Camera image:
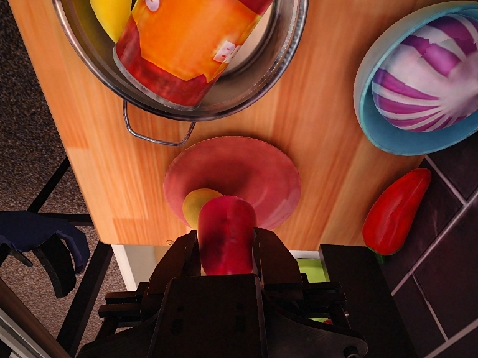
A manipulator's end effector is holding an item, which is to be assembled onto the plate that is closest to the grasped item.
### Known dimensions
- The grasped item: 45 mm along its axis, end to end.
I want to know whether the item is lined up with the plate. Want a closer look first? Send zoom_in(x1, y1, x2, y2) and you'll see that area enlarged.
zoom_in(120, 60, 370, 310)
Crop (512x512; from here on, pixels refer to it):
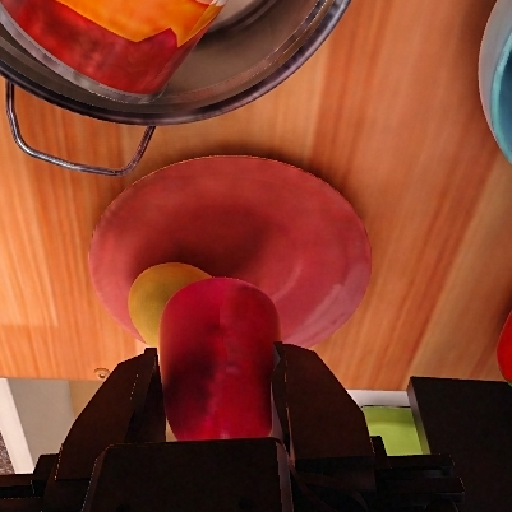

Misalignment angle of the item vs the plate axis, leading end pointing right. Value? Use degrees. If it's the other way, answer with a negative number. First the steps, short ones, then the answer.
Leading end at (223, 323)
30 mm back along its center line: (223, 405)
If it were straight, that would be at (221, 407)
The difference has a component of 2.3 px right
At about 3.7 px/mm, that's 2.3 / 3.7 = 0.6 mm
Its tail end leans asin(0.6 / 30) = 1° that way, so its leading end points left
Answer: -1

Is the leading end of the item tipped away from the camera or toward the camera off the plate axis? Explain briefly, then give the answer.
If it were straight, the item would be seen about 49° from end-on
It's seen about 47° from end-on
Its tail end leans 49 - 47 = 2° toward the camera, so its leading end points away from the camera
Answer: Away

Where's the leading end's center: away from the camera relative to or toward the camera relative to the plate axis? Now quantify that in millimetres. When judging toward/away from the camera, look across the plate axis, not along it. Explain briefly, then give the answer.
Leading end at (223, 323), plate at (230, 271)
Gap along the axis ≈ 28.1 mm
Pushed straight on, it lands at (224, 262)
Its miss has a component of 9.2 px toward the camera
Scale that way ≈ 2.1 px/mm
Offset = 9.2 / 2.1 = 4.4 mm
Answer: Toward, 4.4 mm
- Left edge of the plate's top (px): (107, 269)
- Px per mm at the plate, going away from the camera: 2.1
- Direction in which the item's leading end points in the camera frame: [-0.03, -0.63, 0.77]
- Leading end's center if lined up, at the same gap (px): (230, 333)
